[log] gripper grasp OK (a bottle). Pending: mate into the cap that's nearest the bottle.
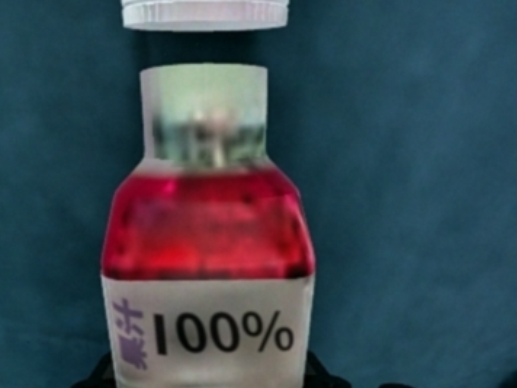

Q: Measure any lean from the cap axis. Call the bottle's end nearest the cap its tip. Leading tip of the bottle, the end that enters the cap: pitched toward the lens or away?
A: Away

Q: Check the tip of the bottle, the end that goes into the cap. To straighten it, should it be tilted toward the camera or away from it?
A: Toward the camera

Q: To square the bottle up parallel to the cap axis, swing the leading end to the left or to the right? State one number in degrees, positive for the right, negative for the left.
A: 1

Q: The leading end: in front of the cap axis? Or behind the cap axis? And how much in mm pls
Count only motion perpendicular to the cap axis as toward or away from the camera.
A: Can't tell exactly from this view: somewhere between 3.0 mm in front and 19.0 mm behind. I'd look again from closer, or from another side.

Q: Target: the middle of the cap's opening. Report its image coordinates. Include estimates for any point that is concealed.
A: [204, 25]

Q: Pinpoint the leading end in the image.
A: [203, 71]

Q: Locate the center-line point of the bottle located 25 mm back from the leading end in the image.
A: [204, 168]

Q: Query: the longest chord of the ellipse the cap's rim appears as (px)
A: 144 px

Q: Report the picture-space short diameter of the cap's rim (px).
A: 10 px

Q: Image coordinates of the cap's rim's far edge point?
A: [204, 29]

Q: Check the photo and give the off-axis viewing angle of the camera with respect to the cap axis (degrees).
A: 87 degrees

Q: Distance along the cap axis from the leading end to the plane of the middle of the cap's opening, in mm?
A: 9.8 mm

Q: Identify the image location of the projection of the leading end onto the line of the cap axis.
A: [204, 71]

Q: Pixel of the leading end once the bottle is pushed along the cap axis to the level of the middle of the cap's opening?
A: [203, 26]
